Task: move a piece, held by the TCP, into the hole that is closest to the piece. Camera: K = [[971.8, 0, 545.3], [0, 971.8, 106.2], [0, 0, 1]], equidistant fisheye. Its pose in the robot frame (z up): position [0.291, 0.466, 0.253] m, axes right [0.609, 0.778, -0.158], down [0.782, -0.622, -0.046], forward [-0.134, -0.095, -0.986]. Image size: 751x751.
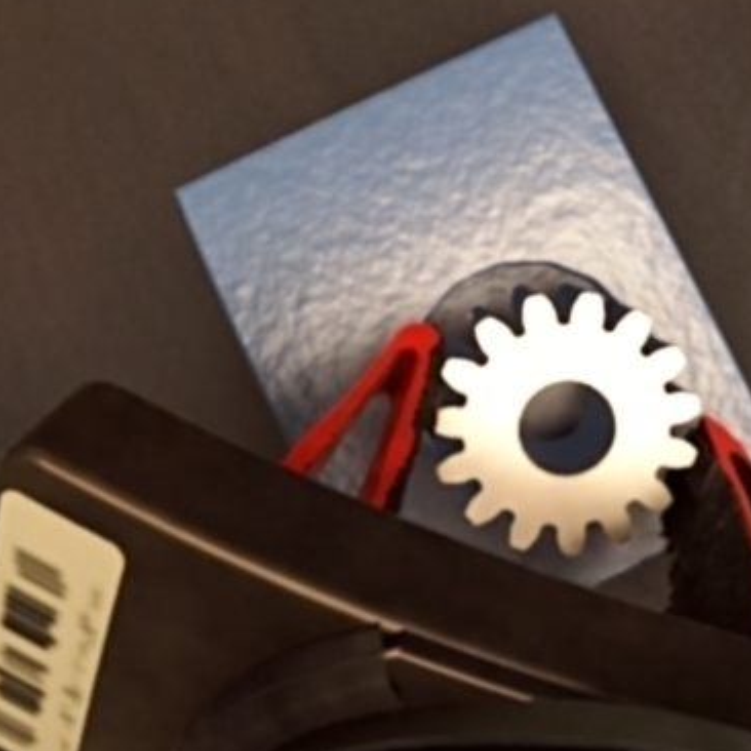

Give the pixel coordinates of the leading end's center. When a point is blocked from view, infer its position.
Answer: (547, 400)
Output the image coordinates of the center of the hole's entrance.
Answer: (529, 379)
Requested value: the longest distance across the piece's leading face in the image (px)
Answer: 235 px
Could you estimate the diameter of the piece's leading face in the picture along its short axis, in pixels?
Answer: 227 px
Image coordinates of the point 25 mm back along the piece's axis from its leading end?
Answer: (567, 427)
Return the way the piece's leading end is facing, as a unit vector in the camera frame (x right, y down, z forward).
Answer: [-0.12, 0.13, 0.98]
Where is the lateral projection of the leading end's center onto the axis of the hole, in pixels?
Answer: (530, 381)
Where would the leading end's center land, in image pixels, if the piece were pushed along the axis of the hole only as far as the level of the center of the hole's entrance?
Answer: (545, 398)
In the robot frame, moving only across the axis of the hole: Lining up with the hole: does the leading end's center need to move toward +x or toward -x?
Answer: -x
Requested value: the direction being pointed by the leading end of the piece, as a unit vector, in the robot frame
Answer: [-0.11, -0.27, -0.96]
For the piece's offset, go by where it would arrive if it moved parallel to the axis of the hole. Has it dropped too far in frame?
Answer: Yes
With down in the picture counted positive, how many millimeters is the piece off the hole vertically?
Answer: 3.4 mm
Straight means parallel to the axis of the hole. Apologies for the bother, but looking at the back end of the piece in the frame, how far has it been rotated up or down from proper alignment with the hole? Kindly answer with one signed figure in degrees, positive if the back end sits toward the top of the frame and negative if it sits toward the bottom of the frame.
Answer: -6°
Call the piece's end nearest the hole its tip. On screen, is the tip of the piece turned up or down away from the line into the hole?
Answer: up
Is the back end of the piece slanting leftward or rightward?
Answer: It slants rightward.
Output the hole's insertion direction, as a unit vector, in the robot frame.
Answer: [0.00, -0.29, -0.96]
